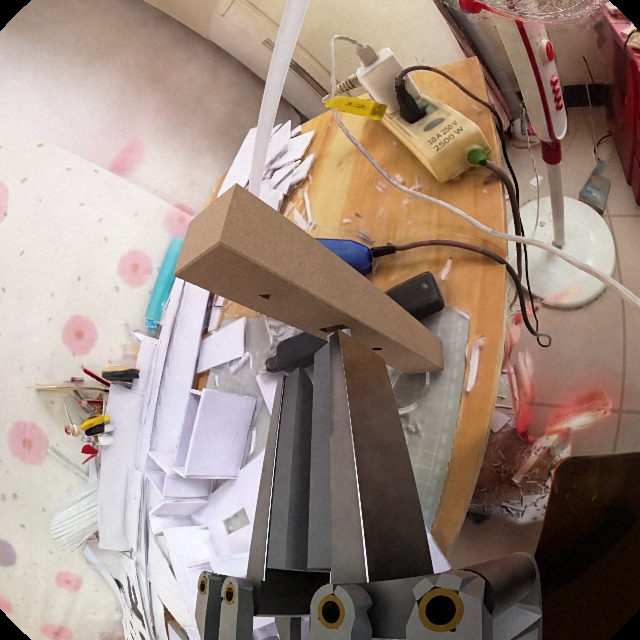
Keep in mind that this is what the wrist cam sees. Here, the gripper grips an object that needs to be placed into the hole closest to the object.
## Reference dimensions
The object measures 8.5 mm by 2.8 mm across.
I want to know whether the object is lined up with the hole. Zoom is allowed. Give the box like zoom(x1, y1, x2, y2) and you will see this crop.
zoom(290, 280, 390, 380)
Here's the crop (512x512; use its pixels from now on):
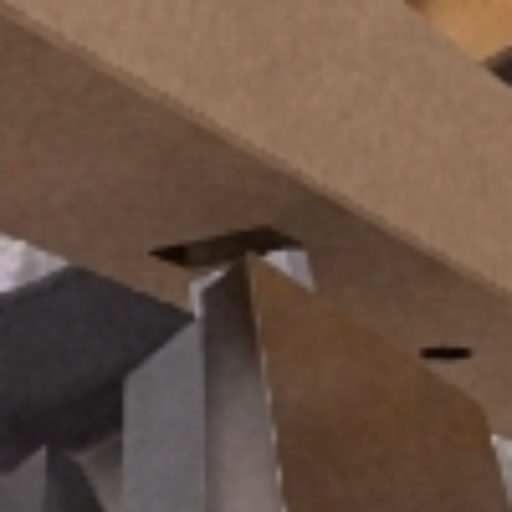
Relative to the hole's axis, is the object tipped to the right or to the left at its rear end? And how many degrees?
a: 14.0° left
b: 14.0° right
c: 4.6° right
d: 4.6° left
b
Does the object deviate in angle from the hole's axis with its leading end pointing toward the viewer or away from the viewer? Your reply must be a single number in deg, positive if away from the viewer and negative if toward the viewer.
-6.3
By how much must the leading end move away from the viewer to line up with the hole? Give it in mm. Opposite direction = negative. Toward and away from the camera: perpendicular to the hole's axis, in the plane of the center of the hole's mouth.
0.9
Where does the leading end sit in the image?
[246, 266]
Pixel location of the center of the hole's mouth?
[224, 248]
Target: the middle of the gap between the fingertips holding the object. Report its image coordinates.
[202, 499]
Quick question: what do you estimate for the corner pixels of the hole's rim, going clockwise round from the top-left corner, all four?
[144, 251], [266, 225], [306, 246], [186, 270]
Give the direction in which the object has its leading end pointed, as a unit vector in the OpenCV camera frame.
[-0.20, -0.95, 0.25]
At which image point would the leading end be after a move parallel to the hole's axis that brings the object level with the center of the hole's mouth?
[246, 245]
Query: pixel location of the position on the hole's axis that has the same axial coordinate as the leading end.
[223, 269]
